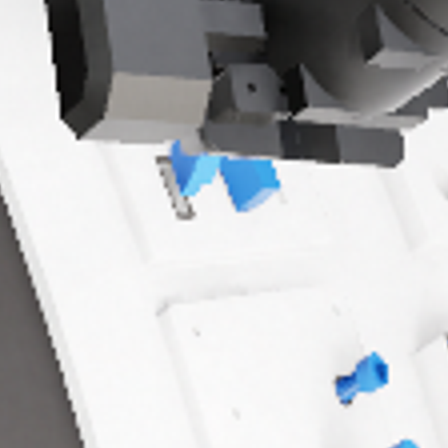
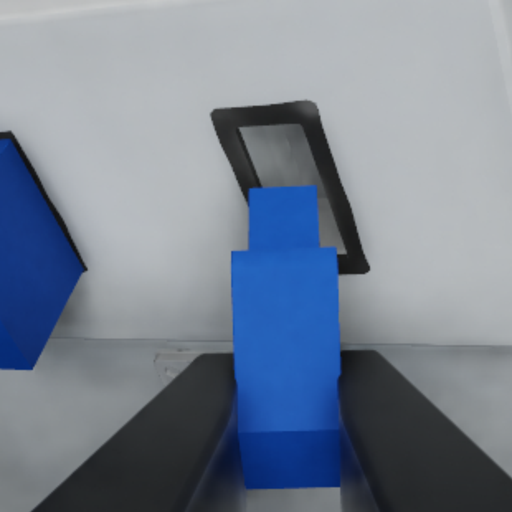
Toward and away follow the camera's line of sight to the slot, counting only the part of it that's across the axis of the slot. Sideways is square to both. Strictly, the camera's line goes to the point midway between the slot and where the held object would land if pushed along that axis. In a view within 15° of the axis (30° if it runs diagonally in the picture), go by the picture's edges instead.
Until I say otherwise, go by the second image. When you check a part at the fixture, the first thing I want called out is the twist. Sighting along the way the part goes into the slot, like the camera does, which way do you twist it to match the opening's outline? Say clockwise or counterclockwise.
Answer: counterclockwise
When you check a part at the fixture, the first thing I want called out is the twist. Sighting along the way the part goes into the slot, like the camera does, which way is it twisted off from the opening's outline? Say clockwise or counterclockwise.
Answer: clockwise
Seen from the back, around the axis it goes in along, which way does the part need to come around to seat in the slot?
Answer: Counterclockwise
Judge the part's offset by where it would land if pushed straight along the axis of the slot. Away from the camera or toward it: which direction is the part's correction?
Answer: Toward the camera.
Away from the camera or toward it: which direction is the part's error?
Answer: Away from the camera.
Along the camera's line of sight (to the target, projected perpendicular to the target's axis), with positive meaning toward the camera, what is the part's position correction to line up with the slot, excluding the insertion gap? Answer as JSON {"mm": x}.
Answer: {"mm": 2.5}
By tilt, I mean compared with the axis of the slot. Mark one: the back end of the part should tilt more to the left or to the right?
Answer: left
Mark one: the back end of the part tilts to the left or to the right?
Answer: right
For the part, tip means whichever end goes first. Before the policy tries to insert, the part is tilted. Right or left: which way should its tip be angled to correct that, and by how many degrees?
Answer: Right, 16 degrees
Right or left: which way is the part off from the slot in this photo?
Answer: It's off to the right.
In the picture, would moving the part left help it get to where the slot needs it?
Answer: Yes
